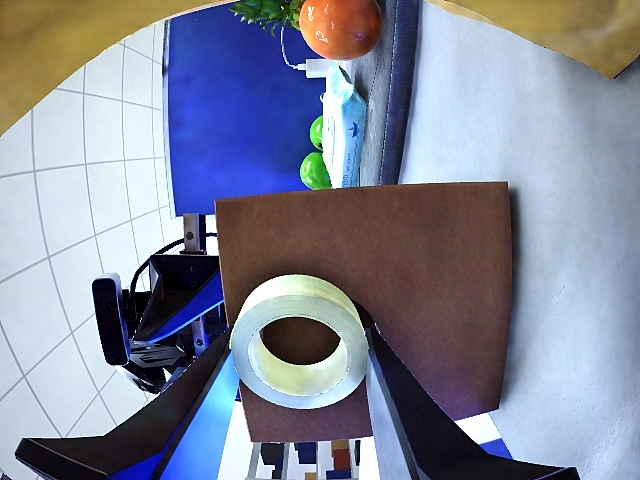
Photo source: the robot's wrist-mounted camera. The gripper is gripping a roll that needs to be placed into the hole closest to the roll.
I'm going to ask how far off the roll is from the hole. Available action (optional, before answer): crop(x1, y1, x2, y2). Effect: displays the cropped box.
crop(120, 170, 410, 460)
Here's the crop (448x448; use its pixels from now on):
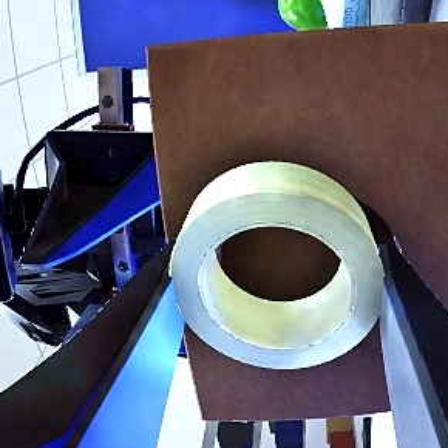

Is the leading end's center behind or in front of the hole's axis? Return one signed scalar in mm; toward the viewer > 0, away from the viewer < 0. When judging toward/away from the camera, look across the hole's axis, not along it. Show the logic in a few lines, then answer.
Leading end at (278, 249), hole at (309, 279)
Gap along the axis ≈ 4.4 mm
Pushed straight in, it lands at (279, 243)
Its miss has a component of 33.3 px toward the viewer
Scale that way ≈ 3.66 px/mm
Offset = 33.3 / 3.66 = 9.1 mm
Final answer: 9.1

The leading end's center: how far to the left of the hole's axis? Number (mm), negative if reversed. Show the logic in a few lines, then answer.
Leading end at (278, 249), hole at (309, 279)
Gap along the axis ≈ 4.4 mm
Pushed straight in, it lands at (279, 243)
Its miss has a component of 32.6 px to the left
Scale that way ≈ 4.01 px/mm
Offset = 32.6 / 4.01 = 8.1 mm
Final answer: 8.1

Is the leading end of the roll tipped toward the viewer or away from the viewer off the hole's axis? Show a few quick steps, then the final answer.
Leading end at (278, 249)
10 mm back along its center line: (276, 272)
If it were straight, that would be at (275, 265)
The difference has a component of 7.3 px away from the viewer
At about 4.14 px/mm, that's 7.3 / 4.14 = 1.8 mm
Its back end leans asin(1.8 / 10) = 10° that way, so its leading end points toward the viewer
Final answer: Toward

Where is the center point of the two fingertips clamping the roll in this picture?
(282, 263)

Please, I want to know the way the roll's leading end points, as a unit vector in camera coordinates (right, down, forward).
[-0.02, -0.23, 0.97]

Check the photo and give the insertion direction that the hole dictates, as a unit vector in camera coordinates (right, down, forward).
[0.00, -0.05, 1.00]

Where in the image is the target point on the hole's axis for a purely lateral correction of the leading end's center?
(309, 286)

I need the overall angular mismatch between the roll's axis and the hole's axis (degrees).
10
